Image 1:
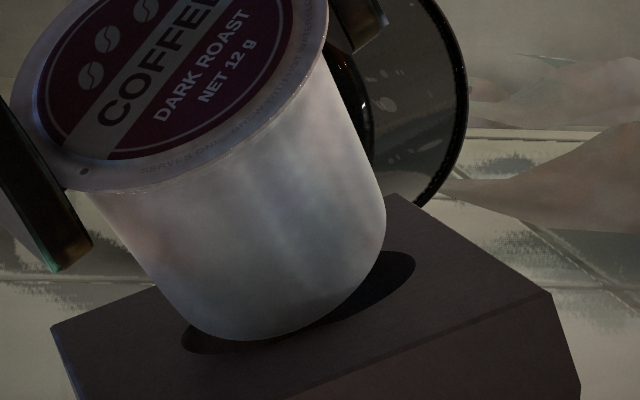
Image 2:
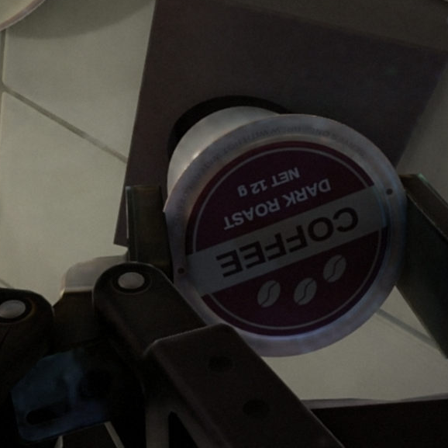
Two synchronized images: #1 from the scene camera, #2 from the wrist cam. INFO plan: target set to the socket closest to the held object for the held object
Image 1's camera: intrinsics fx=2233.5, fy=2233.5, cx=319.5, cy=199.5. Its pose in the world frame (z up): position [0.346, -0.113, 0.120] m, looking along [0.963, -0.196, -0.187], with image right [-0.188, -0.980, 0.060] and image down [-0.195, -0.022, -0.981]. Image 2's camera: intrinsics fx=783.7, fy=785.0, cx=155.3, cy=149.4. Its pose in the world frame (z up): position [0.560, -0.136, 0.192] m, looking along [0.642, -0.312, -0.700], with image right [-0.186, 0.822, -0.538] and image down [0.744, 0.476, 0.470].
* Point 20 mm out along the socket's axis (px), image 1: x=257, y=186
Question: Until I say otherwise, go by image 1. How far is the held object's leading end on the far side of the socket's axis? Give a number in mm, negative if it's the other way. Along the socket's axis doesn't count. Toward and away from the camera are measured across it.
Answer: -0.9
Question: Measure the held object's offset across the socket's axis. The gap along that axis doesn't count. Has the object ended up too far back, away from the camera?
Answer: No
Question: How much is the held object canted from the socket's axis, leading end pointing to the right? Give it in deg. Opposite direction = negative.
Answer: +8
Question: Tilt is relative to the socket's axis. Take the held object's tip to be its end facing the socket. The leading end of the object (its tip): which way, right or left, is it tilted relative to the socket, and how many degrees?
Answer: Right, 8°
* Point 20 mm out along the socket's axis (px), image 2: x=233, y=210
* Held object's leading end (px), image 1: x=279, y=251
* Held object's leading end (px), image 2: x=239, y=177
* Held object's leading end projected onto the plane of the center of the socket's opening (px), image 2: x=243, y=155
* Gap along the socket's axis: 8.9 mm
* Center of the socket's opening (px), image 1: x=297, y=301
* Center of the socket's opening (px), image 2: x=241, y=157
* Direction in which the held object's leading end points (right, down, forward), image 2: [-0.10, -0.24, 0.97]
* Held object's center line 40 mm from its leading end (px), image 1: x=179, y=81
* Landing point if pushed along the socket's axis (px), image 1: x=297, y=302
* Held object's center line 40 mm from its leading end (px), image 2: x=279, y=231
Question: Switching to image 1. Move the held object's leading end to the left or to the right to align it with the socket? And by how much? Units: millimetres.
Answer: Right, 0.1 mm
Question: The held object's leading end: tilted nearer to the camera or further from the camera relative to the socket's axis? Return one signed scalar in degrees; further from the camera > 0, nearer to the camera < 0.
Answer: +30
